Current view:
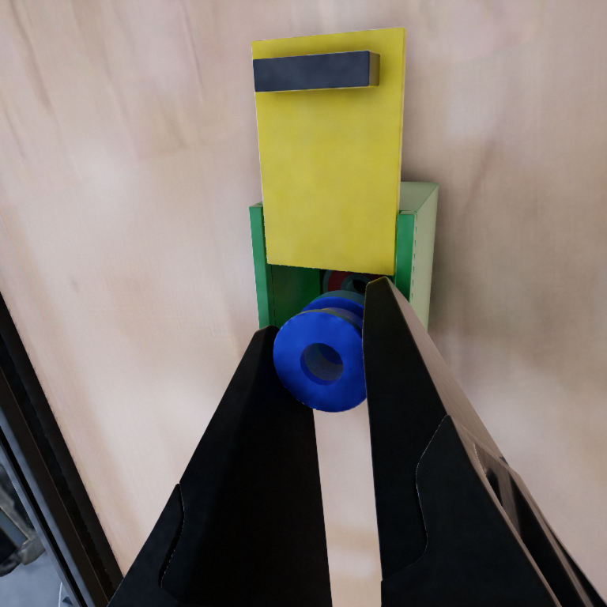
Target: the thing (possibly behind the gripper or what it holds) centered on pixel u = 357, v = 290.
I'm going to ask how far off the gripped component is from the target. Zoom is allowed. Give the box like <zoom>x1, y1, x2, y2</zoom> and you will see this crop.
<zoom>280, 190, 500, 410</zoom>
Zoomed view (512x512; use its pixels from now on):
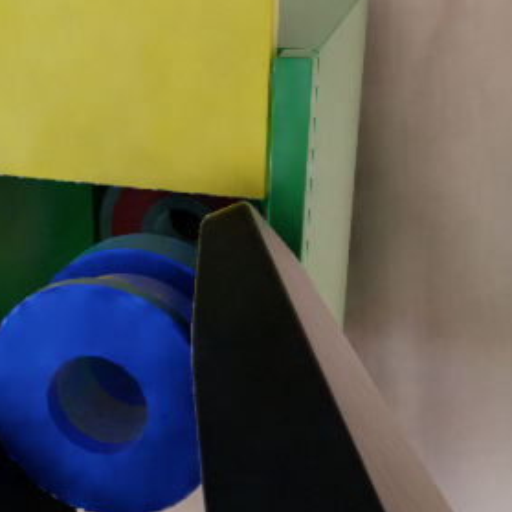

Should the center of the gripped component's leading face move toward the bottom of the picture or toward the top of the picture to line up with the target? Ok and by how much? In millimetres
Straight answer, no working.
up, 1 mm

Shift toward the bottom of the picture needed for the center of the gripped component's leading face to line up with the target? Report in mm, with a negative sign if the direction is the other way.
-1

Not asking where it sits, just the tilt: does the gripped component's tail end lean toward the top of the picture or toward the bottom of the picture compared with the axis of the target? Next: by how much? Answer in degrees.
up, 5 degrees

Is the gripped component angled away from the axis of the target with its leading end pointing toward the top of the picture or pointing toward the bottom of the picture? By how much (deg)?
down, 5 degrees

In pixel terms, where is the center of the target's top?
(180, 235)

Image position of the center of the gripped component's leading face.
(152, 339)

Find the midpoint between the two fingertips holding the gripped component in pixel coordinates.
(121, 288)

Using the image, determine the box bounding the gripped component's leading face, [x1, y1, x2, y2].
[50, 232, 264, 440]

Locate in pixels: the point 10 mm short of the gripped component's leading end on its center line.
(114, 385)

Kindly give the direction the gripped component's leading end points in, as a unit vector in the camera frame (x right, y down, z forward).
[0.39, -0.31, 0.87]

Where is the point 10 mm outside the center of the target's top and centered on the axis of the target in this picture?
(153, 271)

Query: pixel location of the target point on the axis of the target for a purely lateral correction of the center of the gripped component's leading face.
(111, 326)

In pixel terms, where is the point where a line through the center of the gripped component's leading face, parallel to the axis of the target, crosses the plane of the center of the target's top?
(215, 244)

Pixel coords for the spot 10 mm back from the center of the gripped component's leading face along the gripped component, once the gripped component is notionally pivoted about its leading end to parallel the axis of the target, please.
(116, 394)
